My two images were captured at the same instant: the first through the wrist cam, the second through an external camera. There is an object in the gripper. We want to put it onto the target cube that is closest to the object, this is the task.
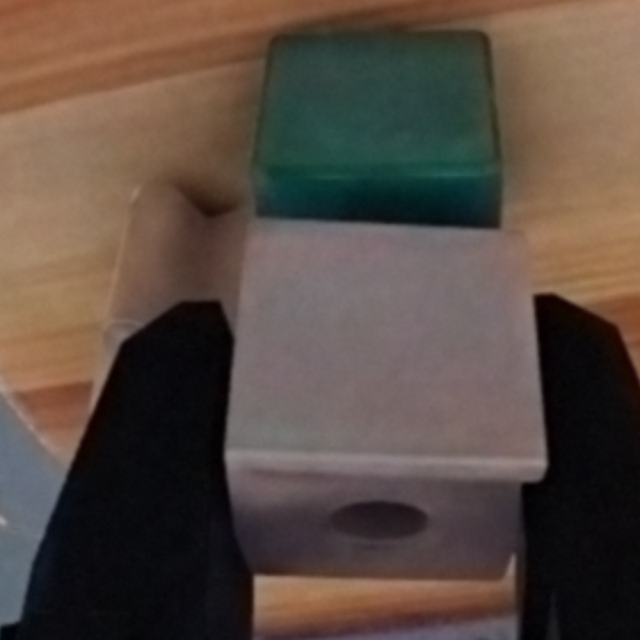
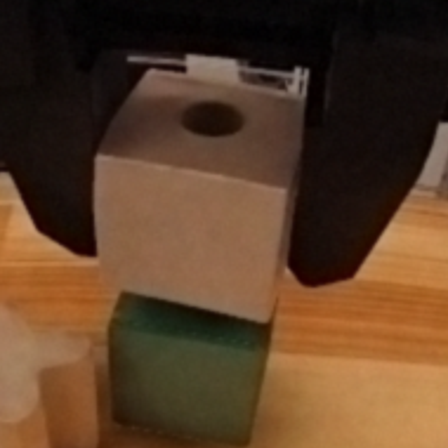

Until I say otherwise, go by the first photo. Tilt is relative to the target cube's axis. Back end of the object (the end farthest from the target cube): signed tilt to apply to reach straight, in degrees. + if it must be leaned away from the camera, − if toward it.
-6°
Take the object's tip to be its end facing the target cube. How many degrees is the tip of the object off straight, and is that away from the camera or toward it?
6°, toward the camera
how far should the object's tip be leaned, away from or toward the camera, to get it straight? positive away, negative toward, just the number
+6°
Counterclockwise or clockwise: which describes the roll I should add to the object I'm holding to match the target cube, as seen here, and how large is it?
Counterclockwise, 6°.
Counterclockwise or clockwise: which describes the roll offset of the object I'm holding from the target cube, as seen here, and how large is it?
Clockwise, 6°.
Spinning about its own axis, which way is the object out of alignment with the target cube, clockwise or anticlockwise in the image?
It's out clockwise.
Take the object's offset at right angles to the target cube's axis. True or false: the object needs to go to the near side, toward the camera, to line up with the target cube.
False
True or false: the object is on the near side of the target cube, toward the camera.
True
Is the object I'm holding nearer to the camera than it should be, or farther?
It's nearer than it should be.
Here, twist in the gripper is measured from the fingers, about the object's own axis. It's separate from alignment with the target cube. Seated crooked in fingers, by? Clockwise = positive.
+7°
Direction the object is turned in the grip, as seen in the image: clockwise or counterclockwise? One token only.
clockwise
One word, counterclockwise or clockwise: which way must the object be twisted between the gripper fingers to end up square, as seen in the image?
counterclockwise
